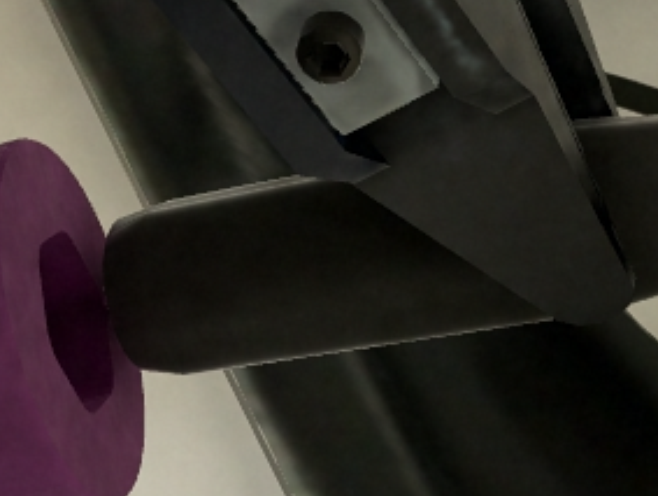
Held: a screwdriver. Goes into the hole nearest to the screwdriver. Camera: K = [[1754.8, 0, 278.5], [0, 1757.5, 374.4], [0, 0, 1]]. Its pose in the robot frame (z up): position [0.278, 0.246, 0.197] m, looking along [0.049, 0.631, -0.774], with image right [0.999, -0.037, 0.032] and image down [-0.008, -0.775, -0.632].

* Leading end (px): (124, 296)
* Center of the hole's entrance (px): (77, 321)
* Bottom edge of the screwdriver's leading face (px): (139, 372)
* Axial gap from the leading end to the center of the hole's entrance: 2.9 mm
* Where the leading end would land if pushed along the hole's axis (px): (99, 302)

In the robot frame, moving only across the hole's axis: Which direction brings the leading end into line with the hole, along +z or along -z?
+z

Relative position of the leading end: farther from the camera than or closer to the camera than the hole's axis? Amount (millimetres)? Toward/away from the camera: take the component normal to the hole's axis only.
Farther, 8.5 mm

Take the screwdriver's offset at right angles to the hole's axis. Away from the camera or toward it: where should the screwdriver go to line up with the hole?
Toward it

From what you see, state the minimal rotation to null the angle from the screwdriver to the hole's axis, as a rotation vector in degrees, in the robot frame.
[-3, 2, 7]

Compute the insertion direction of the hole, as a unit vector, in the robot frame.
[-0.94, 0.00, -0.34]

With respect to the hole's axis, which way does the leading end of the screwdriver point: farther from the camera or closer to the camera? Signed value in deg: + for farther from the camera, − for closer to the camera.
7

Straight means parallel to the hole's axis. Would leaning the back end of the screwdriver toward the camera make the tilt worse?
Yes

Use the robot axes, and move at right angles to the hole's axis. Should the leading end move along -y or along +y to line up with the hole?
-y

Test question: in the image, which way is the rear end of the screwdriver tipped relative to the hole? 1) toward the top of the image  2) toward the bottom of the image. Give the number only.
2

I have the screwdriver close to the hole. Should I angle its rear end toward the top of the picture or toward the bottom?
Top

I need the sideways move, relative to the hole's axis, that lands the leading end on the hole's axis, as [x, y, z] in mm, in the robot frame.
[-1.8, -6.9, 5.0]
